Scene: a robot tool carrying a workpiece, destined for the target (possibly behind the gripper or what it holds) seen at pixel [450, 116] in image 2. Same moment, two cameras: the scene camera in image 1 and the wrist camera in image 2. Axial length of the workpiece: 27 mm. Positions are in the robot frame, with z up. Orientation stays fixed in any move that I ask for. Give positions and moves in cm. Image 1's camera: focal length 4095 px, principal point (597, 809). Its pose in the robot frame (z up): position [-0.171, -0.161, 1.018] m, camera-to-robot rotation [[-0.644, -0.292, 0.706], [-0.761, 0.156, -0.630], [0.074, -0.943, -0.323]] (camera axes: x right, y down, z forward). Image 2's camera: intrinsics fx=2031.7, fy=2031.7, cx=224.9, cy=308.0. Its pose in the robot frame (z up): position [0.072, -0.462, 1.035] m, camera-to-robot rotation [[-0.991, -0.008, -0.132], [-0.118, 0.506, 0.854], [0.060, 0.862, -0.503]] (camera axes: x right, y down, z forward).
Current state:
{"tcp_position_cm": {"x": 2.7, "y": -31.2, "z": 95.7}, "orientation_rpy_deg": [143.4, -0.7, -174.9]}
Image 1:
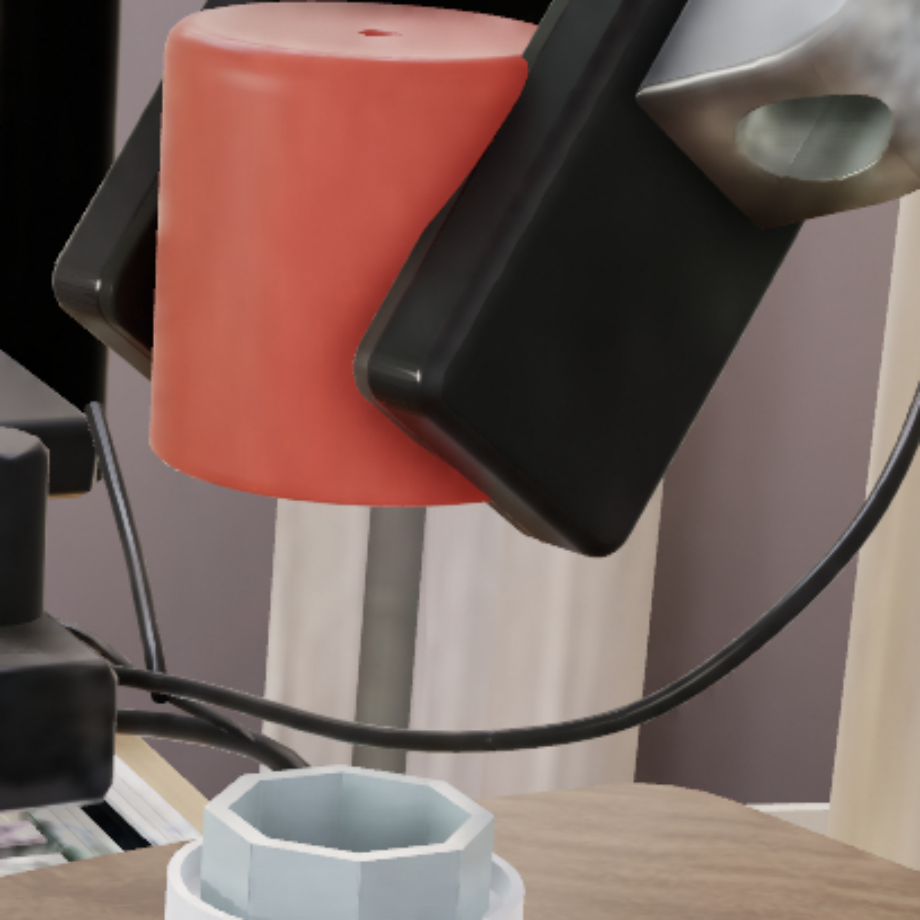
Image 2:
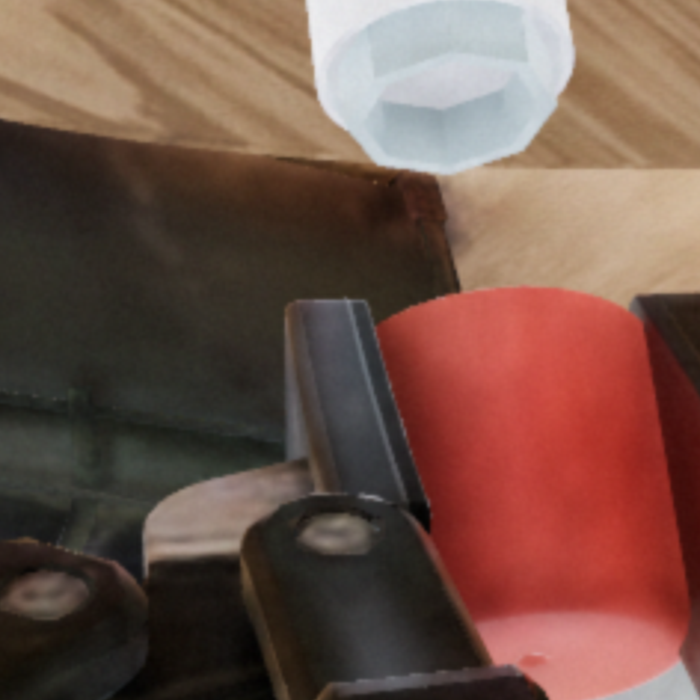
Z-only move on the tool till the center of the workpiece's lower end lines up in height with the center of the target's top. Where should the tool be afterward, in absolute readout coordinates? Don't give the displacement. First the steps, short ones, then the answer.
Now at {"x": 2.7, "y": -31.2, "z": 95.7}
Move by {"x": 0.0, "y": 0.0, "z": -2.4}
x: 2.7 + 0.0 = 2.7
y: -31.2 + 0.0 = -31.2
z: 95.7 - 2.4 = 93.3
Final answer: {"x": 2.7, "y": -31.2, "z": 93.3}
